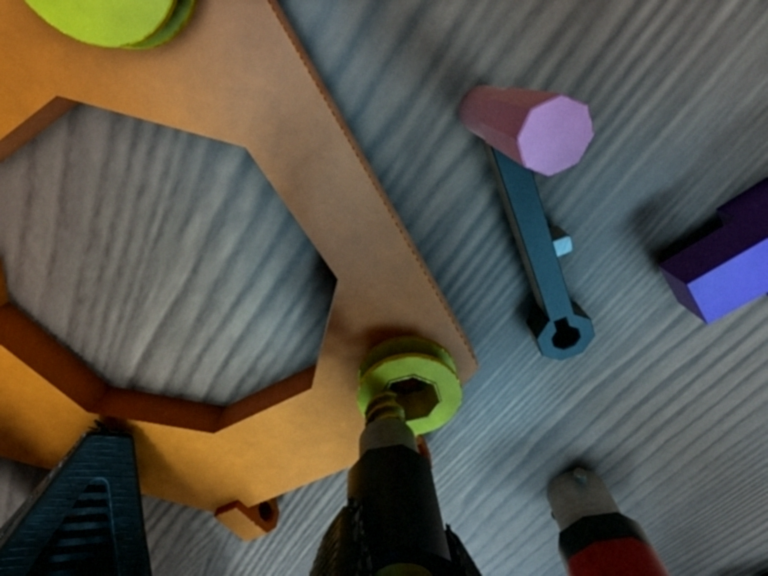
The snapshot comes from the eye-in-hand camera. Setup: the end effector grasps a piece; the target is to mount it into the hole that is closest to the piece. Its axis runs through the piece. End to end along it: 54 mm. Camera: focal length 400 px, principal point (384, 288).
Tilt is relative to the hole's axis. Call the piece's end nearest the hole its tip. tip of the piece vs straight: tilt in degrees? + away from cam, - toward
+6°

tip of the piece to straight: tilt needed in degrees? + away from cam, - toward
-6°

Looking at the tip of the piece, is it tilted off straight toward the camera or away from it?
Away

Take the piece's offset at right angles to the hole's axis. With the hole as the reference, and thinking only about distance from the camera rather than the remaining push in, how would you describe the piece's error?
Closer to the camera than the target

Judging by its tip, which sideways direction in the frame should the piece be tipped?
Right

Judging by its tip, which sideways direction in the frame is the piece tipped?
Left

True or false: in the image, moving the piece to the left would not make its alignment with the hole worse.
False

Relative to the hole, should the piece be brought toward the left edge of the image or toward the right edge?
It should be brought toward the right edge.

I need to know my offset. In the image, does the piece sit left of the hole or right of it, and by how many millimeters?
Left of it, 8 mm
